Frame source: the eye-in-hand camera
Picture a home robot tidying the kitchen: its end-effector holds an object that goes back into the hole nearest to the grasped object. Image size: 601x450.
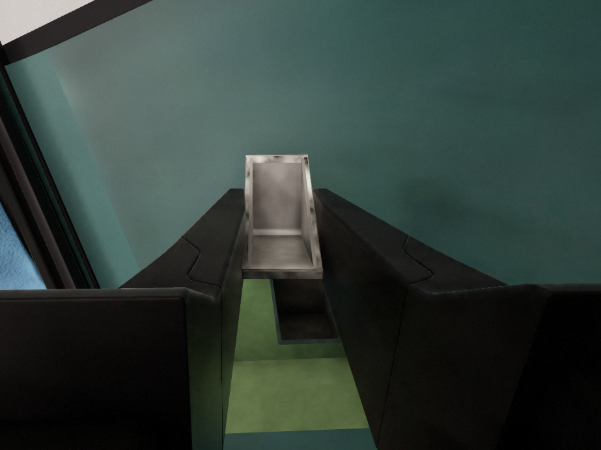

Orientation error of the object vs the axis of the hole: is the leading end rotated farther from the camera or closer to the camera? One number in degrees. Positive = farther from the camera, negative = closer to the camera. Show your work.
If it were straight, the object would be seen about 60° from end-on
It's seen about 72° from end-on
Its tail end leans 72 - 60 = 12° farther from the camera, so its leading end points closer to the camera
So: -12
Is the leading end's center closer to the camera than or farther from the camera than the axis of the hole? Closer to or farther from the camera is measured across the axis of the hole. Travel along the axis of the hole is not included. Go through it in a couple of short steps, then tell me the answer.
Leading end at x=279, y=259, hole at x=306, y=302
Gap along the axis ≈ 24.1 mm
Pushed straight in, it lands at x=279, y=336
Its miss has a component of 35.4 px closer to the camera
Scale that way ≈ 2.24 px/mm
Offset = 35.4 / 2.24 = 15.8 mm
So: closer
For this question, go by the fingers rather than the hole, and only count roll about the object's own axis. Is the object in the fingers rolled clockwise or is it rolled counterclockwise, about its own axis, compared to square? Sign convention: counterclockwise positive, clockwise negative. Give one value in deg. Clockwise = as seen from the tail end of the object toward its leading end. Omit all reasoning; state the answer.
-4
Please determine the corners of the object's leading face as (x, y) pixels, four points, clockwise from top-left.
x=246, y=242, x=306, y=242, x=323, y=281, x=242, y=281
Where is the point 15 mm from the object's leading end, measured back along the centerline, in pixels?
x=279, y=203
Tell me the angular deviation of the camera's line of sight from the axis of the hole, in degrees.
54
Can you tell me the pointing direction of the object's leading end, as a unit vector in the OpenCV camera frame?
[0.01, 1.00, 0.01]
